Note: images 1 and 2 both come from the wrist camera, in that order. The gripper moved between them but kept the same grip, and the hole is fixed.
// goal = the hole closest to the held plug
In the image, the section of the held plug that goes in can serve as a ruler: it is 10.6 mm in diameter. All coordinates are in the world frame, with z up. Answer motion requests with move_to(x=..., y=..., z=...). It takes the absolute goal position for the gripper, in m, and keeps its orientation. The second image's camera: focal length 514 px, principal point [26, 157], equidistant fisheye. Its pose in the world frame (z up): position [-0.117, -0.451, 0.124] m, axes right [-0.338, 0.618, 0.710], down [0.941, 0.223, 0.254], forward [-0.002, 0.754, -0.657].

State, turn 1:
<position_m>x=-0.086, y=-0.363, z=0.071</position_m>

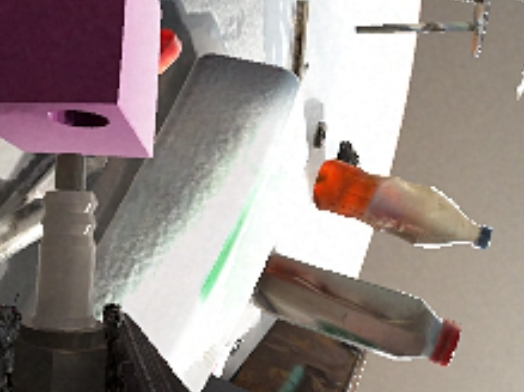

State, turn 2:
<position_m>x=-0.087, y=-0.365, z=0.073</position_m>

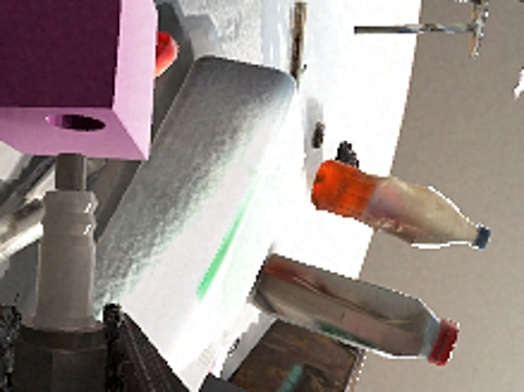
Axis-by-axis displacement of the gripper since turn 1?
x=-0.001, y=-0.002, z=0.002
